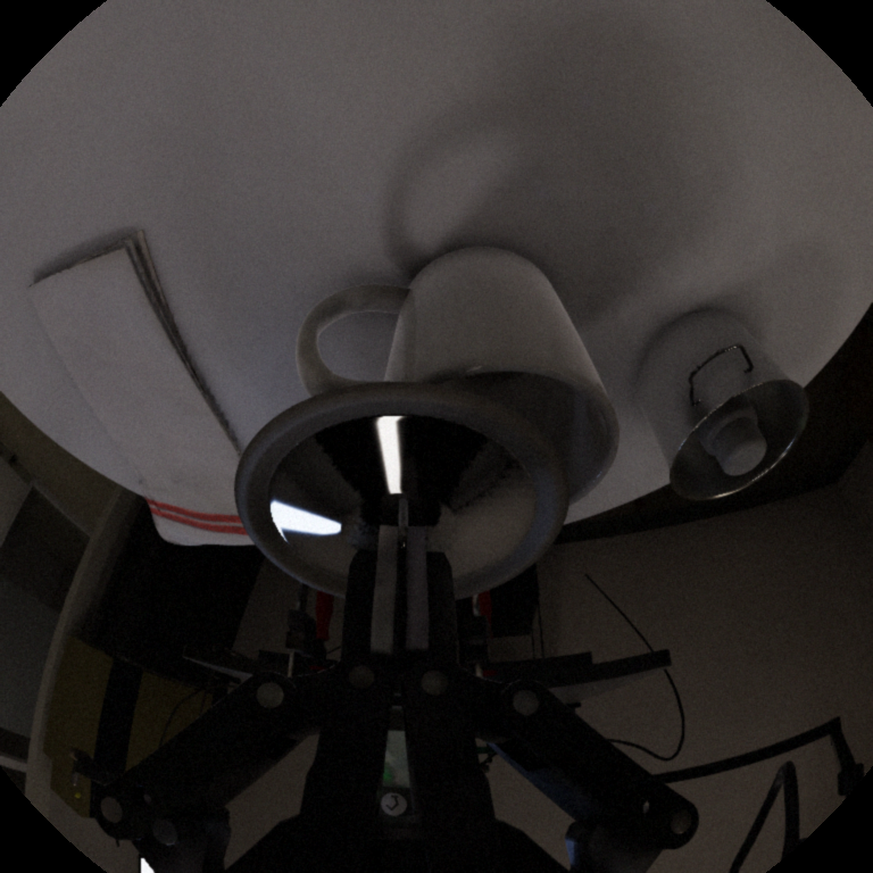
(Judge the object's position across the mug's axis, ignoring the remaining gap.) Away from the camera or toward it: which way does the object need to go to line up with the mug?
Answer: toward
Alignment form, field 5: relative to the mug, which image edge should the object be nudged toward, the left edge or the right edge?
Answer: Right edge
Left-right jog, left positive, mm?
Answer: -30 mm
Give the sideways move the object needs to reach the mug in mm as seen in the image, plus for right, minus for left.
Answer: +30 mm
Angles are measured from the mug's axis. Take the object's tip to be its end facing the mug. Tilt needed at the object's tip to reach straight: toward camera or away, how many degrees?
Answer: Toward, 7°
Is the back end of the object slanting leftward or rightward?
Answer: It slants rightward.
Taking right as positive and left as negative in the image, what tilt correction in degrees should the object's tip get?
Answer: 5°
